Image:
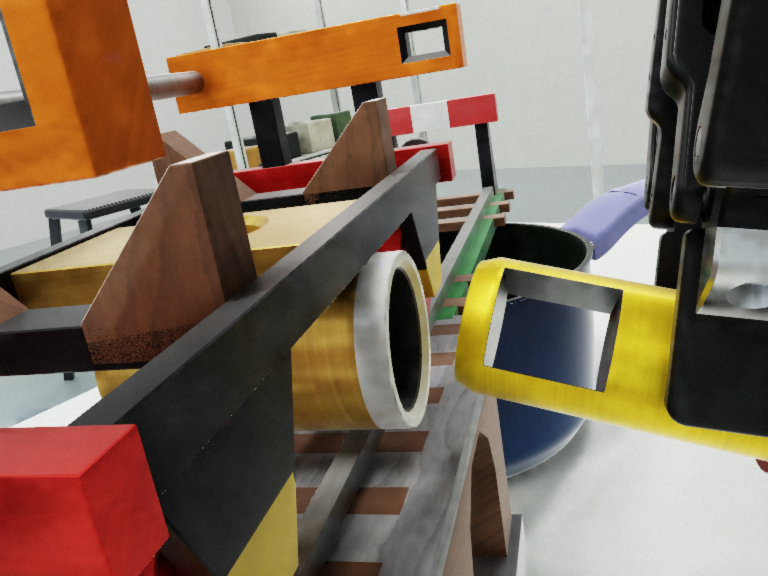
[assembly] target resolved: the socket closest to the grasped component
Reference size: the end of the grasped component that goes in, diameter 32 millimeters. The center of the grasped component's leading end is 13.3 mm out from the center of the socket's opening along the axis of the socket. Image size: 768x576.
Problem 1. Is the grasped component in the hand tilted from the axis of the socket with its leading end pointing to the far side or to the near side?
Near side

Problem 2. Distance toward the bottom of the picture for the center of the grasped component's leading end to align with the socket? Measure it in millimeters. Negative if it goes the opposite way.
3.2

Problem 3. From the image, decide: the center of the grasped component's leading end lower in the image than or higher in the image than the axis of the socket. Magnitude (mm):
3.2 mm higher

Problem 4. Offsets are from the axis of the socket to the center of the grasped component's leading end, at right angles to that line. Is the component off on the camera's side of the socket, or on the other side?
the other side

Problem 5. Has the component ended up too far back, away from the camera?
Yes

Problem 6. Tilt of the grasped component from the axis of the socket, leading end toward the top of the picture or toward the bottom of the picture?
Up

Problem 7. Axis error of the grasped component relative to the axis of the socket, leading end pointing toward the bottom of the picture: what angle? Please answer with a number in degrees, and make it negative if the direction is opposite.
-15

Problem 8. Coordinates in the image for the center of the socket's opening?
(409, 337)

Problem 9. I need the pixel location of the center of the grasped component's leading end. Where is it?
(468, 320)

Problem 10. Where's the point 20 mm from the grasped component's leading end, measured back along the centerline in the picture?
(555, 338)

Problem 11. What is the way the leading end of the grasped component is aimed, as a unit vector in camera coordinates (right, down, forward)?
[-0.95, -0.19, 0.24]

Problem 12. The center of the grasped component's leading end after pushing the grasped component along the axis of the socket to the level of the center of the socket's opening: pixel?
(413, 323)
